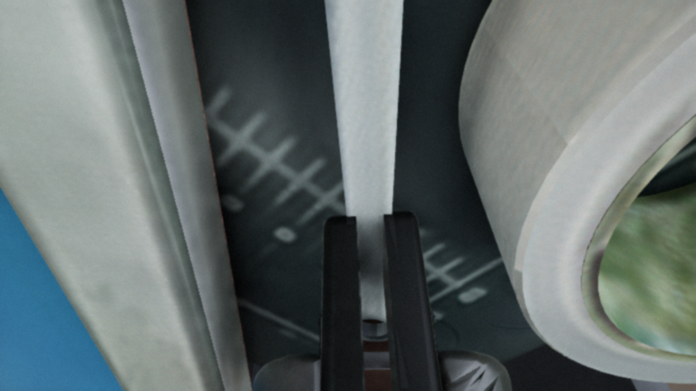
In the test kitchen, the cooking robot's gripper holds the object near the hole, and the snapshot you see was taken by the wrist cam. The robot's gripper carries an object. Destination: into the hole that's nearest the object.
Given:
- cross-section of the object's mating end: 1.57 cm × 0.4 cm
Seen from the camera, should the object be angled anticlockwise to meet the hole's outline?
Yes

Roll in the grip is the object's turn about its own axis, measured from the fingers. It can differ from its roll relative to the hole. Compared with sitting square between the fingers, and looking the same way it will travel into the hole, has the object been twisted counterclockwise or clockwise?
clockwise

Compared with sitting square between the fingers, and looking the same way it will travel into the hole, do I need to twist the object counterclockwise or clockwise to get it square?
counterclockwise

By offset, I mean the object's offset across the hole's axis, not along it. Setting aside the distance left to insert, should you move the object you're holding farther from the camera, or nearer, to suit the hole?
Nearer

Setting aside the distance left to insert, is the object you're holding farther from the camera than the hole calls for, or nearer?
Farther

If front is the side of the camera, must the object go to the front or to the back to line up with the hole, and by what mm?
To the front, 6.8 mm.

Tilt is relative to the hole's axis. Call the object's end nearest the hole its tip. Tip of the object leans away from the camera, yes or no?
Yes
